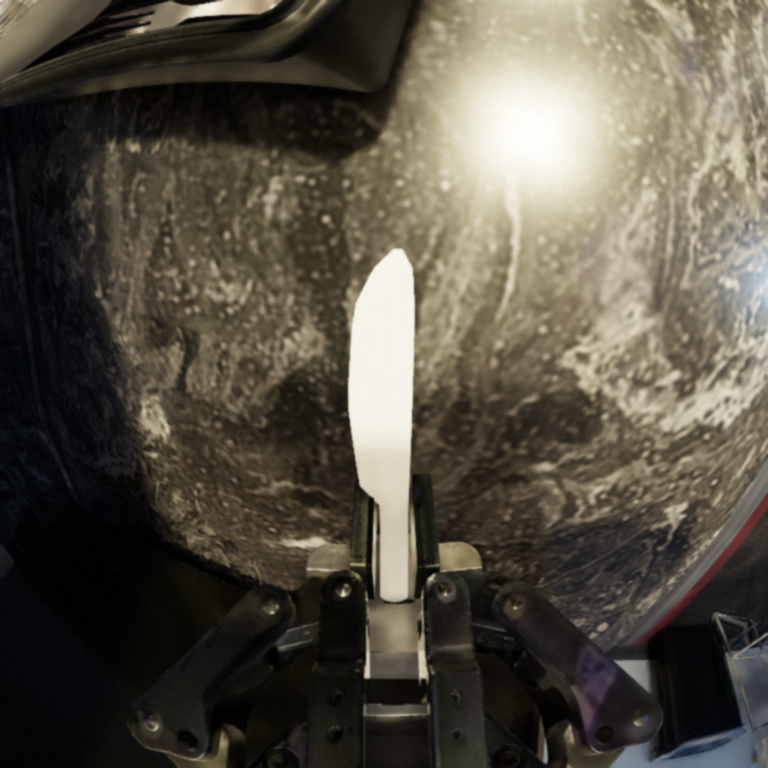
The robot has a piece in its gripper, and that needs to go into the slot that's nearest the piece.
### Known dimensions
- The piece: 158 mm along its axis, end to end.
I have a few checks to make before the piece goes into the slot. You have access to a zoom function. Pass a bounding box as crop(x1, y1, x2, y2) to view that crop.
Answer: crop(340, 520, 440, 620)
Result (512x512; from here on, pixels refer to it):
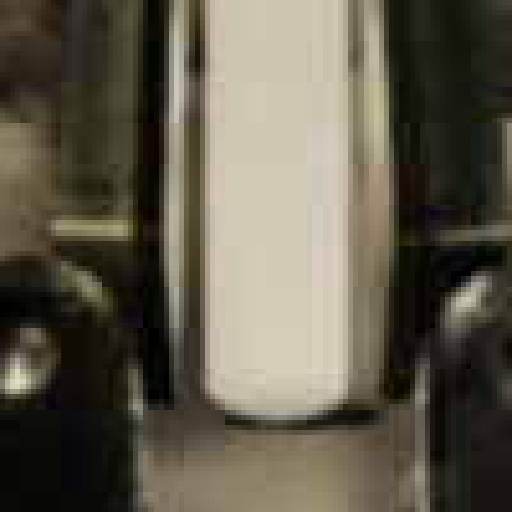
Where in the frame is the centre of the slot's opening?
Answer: (301, 419)
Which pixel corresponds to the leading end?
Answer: (277, 414)
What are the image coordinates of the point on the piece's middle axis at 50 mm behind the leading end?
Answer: (262, 155)
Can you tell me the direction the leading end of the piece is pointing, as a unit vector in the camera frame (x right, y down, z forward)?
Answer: [0.04, 0.82, 0.57]
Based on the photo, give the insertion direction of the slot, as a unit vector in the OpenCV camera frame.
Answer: [0.10, 0.89, 0.44]
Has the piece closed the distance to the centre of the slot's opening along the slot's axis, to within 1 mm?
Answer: Yes
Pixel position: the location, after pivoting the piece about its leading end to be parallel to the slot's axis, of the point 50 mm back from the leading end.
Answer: (222, 72)
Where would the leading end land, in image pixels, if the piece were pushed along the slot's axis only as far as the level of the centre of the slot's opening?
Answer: (278, 418)
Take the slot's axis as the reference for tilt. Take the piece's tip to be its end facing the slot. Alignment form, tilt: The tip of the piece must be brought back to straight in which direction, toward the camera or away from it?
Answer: The tip must be brought back 9° toward the camera.
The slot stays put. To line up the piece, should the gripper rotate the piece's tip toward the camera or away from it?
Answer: Rotate the tip 9° toward the camera.
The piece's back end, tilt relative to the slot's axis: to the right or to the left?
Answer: Right
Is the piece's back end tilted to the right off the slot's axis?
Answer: Yes
